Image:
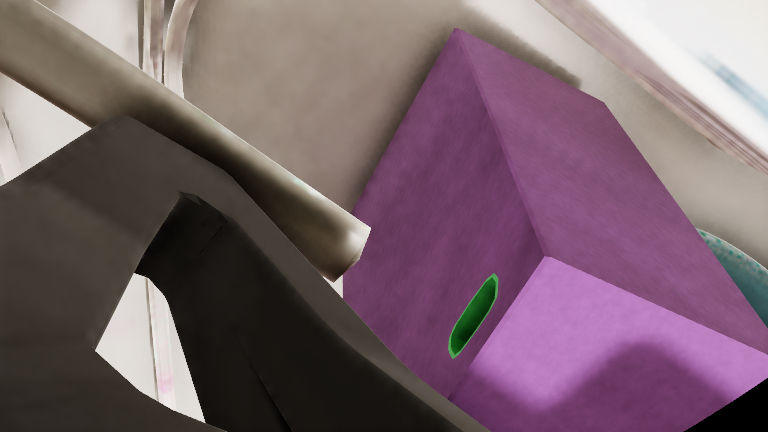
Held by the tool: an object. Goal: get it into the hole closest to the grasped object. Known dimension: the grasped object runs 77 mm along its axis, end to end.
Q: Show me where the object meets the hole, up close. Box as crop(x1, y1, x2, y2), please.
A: crop(250, 22, 660, 432)
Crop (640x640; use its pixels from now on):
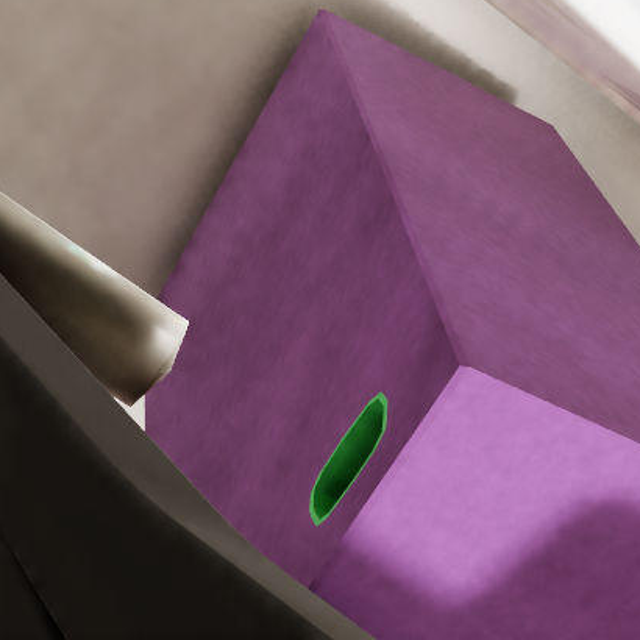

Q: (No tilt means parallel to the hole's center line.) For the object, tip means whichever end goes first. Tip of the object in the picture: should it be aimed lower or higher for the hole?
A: higher

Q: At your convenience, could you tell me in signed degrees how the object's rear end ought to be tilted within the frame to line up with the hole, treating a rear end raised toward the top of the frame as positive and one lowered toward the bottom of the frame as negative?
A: -9°

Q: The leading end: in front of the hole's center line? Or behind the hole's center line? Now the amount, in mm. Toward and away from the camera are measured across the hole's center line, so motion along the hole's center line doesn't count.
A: 0.7 mm in front

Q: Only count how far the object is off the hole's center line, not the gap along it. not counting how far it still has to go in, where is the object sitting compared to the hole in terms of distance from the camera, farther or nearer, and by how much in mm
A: nearer, 0.7 mm

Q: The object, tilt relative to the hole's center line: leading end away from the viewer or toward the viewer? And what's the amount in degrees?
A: 8° toward
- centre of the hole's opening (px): (348, 459)
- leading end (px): (170, 371)
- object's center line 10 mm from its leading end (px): (49, 295)
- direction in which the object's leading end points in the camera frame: [0.84, 0.53, 0.10]
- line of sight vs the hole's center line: 68°

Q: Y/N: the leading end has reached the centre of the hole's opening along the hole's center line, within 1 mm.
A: no
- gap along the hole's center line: 15.3 mm
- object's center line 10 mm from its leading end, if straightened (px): (40, 316)
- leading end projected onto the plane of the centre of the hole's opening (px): (356, 449)
